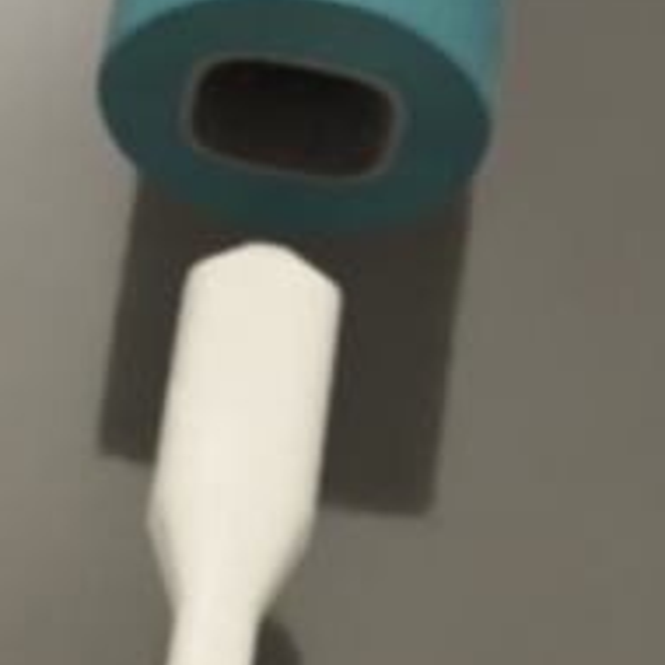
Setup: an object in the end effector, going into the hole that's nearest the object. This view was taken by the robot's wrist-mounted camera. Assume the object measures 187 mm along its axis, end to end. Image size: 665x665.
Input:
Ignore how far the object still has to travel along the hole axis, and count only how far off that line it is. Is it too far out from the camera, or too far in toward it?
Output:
Too far out from the camera, 5 mm.
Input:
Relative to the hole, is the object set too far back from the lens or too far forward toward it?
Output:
Too far back from the lens, 5 mm.
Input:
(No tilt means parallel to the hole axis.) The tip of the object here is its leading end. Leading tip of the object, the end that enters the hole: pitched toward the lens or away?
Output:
Away
